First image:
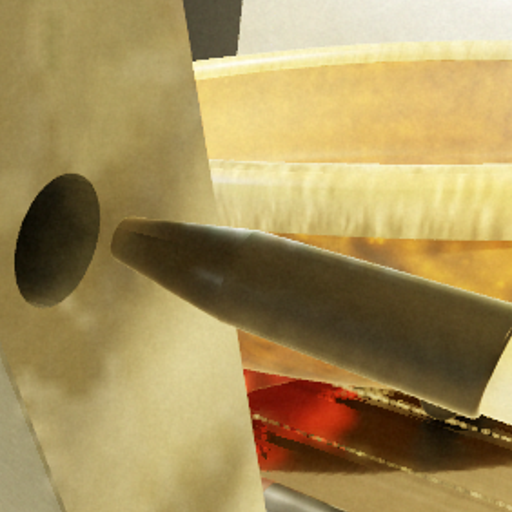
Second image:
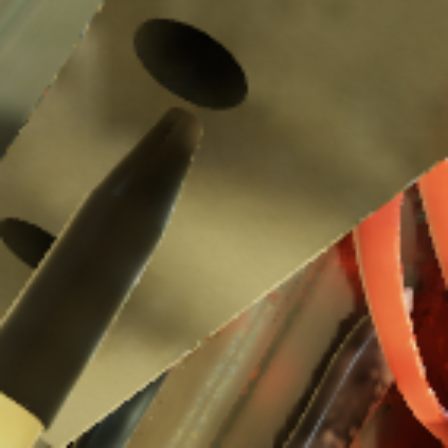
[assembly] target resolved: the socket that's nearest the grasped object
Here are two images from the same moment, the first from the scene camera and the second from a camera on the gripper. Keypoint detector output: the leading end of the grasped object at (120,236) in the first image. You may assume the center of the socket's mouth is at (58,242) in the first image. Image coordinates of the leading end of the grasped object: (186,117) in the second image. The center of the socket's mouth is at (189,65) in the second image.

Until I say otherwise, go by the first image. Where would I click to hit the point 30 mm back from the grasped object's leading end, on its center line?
(450,347)

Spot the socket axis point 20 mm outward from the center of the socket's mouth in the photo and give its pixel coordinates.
(249,293)

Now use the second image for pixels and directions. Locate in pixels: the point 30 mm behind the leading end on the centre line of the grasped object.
(28,369)

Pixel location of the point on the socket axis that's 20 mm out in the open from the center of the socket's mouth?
(89,212)

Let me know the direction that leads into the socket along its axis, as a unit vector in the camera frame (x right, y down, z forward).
[0.51, -0.71, 0.49]

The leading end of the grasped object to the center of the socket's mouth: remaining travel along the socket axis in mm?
5.1 mm

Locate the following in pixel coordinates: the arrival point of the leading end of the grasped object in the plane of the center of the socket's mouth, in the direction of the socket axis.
(210,81)

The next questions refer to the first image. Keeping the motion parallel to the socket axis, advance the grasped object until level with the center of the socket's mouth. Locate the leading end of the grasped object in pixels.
(75,225)

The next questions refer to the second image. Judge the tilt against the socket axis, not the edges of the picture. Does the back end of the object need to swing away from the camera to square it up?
No

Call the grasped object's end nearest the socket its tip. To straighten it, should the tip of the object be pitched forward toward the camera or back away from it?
The tip should be pitched back away from the camera.

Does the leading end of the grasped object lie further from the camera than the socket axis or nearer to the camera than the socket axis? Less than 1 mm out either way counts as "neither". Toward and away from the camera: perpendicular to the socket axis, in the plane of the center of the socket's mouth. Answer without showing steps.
neither
